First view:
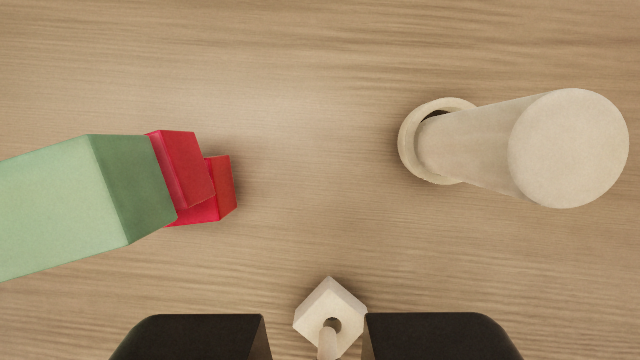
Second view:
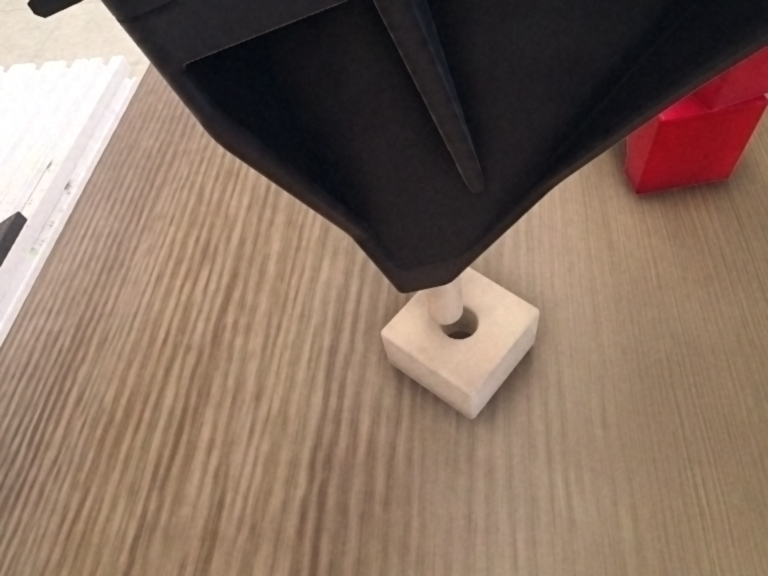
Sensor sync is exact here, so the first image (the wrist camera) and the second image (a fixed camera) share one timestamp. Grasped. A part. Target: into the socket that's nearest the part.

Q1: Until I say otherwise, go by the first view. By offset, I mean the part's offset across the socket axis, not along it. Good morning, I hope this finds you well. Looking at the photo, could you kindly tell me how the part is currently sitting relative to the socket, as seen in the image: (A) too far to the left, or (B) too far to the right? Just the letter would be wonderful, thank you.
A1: A
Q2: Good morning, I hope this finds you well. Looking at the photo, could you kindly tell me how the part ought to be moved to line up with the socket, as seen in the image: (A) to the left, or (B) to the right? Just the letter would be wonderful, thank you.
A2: B
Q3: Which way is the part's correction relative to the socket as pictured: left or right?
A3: Right
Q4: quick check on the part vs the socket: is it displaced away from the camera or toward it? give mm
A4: away from the camera, 3.3 mm
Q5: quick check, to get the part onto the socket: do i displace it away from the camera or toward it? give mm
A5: toward the camera, 3.3 mm
